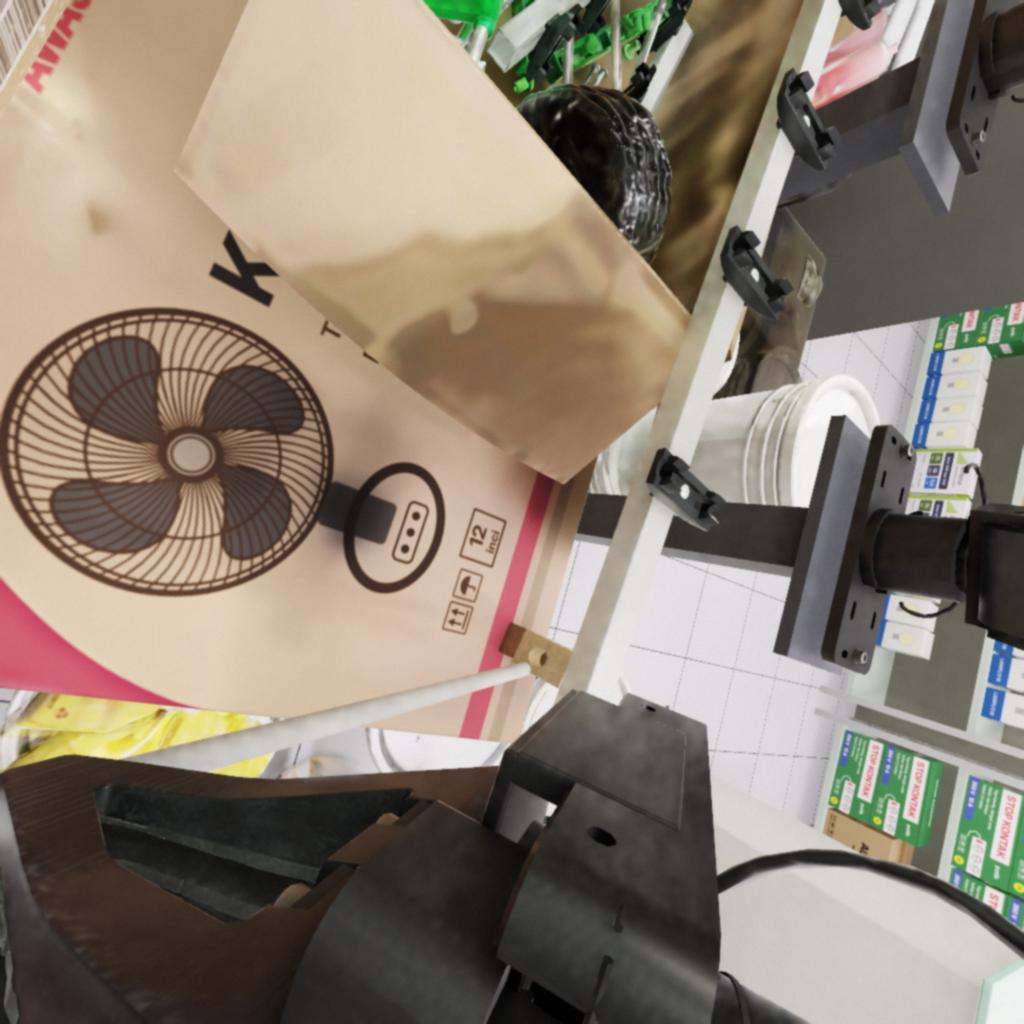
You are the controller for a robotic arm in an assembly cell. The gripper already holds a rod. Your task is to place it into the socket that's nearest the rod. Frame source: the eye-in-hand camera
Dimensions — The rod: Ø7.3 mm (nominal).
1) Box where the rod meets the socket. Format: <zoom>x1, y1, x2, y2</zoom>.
<zoom>490, 630, 590, 730</zoom>
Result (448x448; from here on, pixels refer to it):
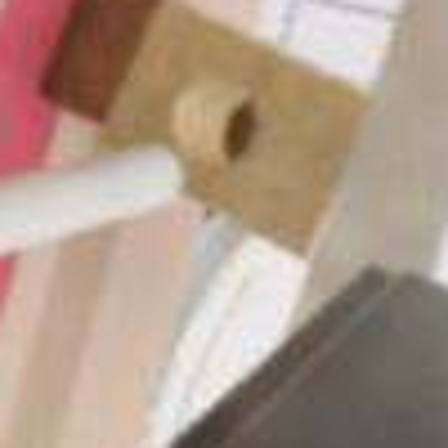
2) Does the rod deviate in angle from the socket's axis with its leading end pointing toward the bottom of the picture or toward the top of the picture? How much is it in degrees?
up, 11 degrees
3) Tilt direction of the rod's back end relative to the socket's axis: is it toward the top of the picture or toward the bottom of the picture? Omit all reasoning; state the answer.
down
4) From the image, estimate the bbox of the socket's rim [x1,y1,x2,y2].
[172, 76, 254, 168]
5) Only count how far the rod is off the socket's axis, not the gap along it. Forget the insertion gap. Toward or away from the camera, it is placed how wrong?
Too far away from the camera
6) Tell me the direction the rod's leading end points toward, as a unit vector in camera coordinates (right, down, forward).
[0.41, 0.15, 0.90]
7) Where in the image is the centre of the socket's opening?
(213, 121)
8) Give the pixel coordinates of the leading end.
(153, 175)
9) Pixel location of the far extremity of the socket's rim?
(174, 109)
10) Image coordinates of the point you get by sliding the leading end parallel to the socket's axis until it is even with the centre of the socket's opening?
(173, 181)
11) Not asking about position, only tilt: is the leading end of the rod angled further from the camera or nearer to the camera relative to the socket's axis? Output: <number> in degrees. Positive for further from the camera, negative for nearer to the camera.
6
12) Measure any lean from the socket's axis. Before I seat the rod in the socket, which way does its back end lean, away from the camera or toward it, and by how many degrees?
Toward the camera, by 6 degrees.
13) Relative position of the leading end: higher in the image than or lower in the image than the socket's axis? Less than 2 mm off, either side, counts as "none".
lower
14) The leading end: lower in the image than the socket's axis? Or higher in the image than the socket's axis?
lower
